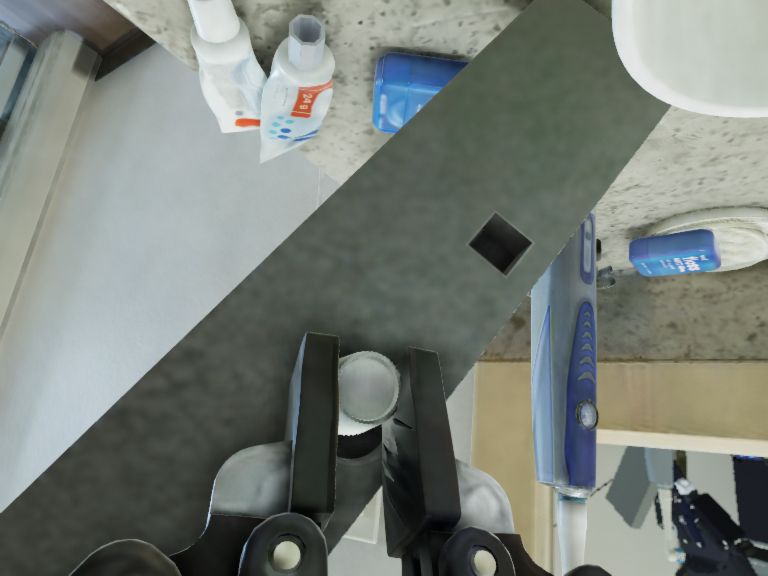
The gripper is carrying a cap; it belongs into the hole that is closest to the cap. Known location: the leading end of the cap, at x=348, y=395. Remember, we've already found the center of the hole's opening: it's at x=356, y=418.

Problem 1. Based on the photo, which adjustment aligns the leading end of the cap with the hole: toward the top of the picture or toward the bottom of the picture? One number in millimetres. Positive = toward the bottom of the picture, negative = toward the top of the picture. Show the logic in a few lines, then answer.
Leading end at x=348, y=395, hole at x=356, y=418
Gap along the axis ≈ 1.2 mm
Pushed straight in, it lands at x=348, y=395
Its miss has a component of 22.8 px toward the top of the picture
Scale that way ≈ 4.15 px/mm
Offset = 22.8 / 4.15 = 5.5 mm
=> 5.5
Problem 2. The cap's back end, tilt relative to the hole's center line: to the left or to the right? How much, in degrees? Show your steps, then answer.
Leading end at x=348, y=395
10 mm back along its center line: x=357, y=392
If it were straight, that would be at x=352, y=392
The difference has a component of 5.5 px to the right
At about 4.38 px/mm, that's 5.5 / 4.38 = 1.3 mm
Its back end leans asin(1.3 / 10) = 7° that way, so its leading end points to the left
=> Right, 7°
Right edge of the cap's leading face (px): x=386, y=396
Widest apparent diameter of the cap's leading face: 79 px
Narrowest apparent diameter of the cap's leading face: 75 px
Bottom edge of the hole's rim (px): x=355, y=461
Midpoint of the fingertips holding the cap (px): x=362, y=367
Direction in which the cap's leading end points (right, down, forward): [-0.28, 0.27, 0.92]
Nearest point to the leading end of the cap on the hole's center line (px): x=356, y=418
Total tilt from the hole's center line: 7°
